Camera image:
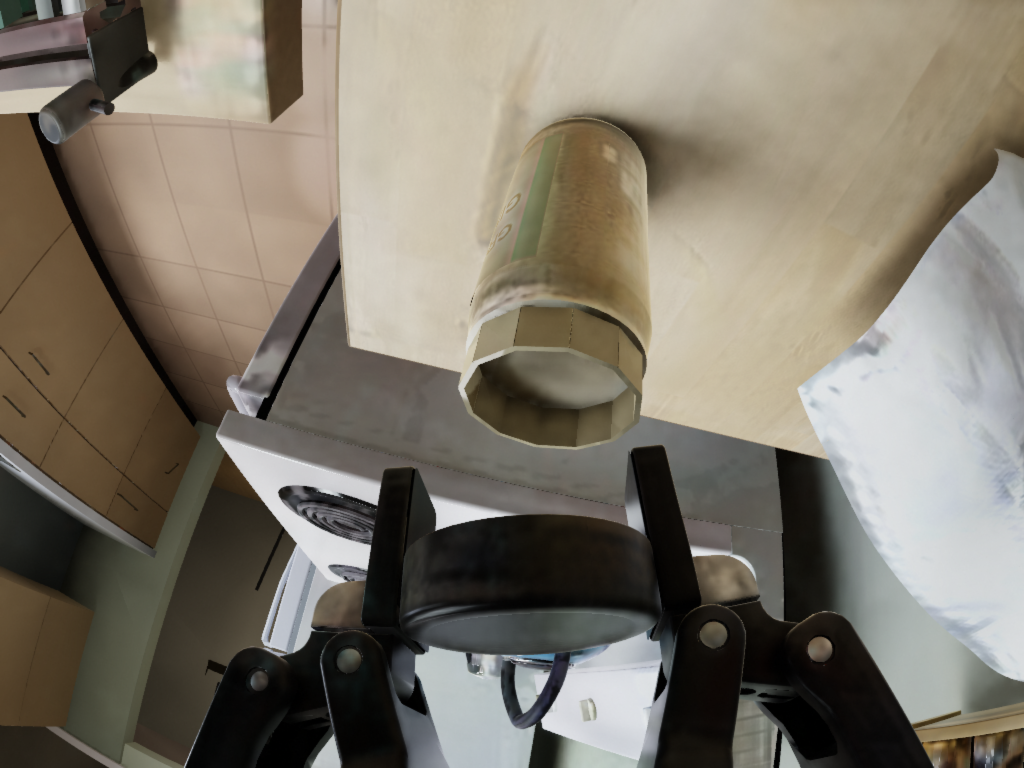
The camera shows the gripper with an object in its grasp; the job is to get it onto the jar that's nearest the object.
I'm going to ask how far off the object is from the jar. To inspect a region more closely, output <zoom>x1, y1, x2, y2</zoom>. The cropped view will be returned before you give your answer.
<zoom>380, 280, 850, 750</zoom>
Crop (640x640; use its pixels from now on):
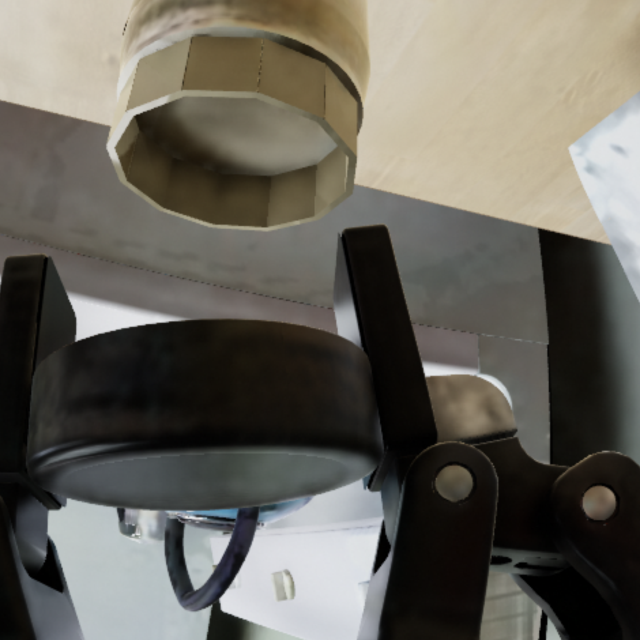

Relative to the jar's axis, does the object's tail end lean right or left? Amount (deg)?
Right, 10°

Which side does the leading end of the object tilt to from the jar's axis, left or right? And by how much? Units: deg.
Left, 10°

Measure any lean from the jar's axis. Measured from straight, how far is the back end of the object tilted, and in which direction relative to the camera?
6°, toward the camera

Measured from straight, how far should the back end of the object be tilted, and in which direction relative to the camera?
6°, away from the camera

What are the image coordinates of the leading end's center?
(202, 384)

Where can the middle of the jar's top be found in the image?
(230, 170)

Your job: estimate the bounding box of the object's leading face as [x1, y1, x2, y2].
[33, 309, 368, 432]

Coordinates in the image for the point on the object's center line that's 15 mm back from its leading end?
(206, 483)

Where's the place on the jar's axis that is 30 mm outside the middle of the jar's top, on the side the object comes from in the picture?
(206, 338)

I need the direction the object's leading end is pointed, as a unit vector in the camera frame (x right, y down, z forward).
[-0.03, -0.75, 0.66]

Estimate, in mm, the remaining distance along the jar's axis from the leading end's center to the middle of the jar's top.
37 mm

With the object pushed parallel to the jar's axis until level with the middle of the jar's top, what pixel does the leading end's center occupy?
(232, 171)

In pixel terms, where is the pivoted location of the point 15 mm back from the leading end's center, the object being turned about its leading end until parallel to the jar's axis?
(186, 484)
